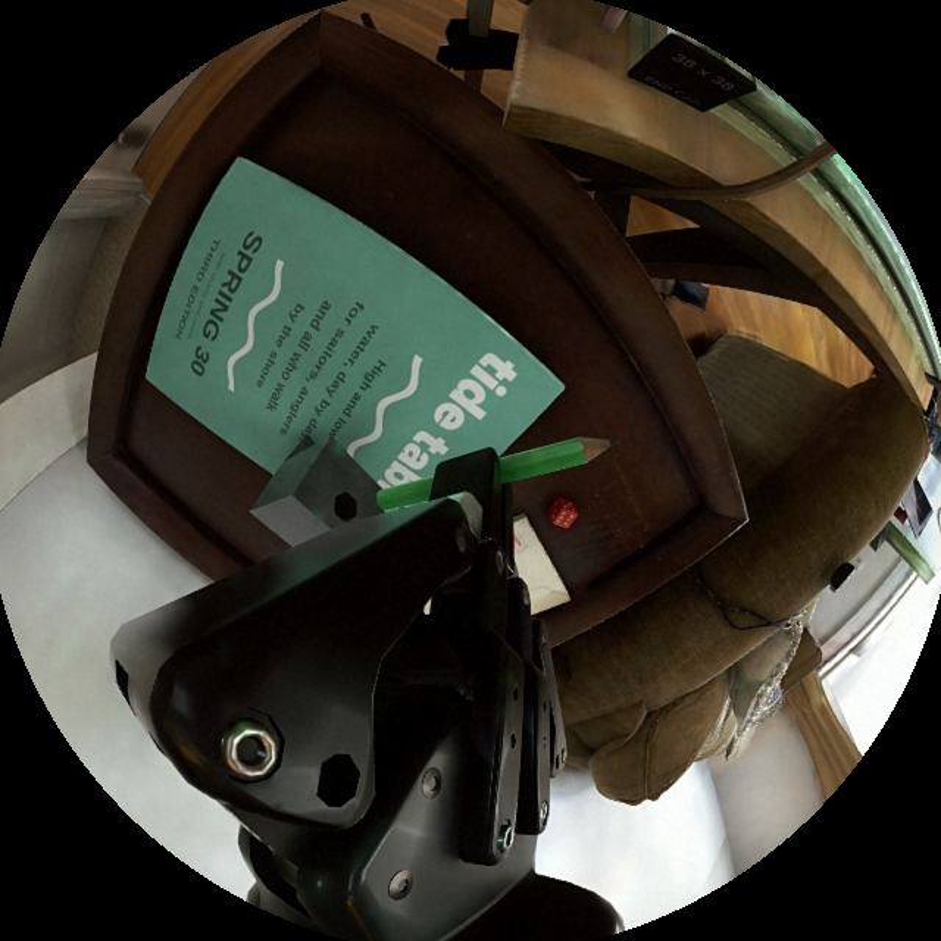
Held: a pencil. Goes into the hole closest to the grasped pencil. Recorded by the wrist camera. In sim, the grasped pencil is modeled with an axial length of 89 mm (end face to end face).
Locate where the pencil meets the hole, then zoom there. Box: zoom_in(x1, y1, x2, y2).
zoom_in(320, 440, 470, 590)
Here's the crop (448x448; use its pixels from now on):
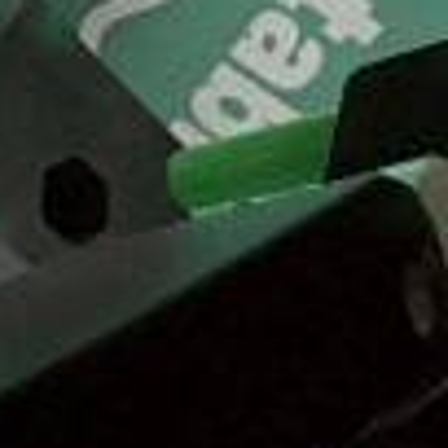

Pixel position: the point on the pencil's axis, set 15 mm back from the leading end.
(279,157)

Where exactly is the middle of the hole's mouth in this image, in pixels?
(75,201)

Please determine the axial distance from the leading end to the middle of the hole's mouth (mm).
13.2

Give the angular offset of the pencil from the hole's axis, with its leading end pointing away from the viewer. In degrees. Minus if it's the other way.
-9

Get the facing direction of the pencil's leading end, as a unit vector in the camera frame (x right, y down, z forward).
[-0.90, 0.23, 0.36]

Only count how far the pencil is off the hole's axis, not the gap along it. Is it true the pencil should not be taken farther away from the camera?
Yes

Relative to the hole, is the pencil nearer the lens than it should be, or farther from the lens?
Farther

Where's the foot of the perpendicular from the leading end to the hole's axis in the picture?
(136,185)

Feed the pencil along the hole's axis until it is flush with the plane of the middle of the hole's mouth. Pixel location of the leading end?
(125,195)

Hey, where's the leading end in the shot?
(186,180)

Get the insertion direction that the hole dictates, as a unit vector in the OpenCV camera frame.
[-0.83, 0.22, 0.51]
